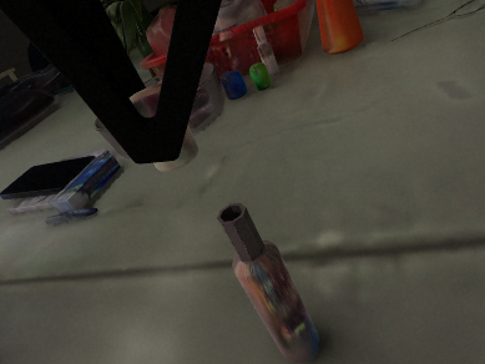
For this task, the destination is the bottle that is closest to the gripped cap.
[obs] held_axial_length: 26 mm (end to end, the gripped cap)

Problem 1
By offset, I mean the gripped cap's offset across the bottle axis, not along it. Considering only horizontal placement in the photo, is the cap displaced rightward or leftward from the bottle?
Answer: It's displaced leftward.
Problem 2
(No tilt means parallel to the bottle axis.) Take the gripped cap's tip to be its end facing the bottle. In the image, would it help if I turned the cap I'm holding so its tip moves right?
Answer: Yes
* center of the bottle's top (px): x=231, y=213
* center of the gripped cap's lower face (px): x=178, y=159
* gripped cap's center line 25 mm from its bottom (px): x=146, y=95
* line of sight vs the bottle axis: 54.2 deg
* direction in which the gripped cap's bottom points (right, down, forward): [0.35, 0.81, 0.48]
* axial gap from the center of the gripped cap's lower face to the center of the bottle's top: 31.6 mm
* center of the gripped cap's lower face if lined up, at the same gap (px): x=198, y=149
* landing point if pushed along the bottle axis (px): x=214, y=222
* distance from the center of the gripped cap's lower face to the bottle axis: 7.9 mm
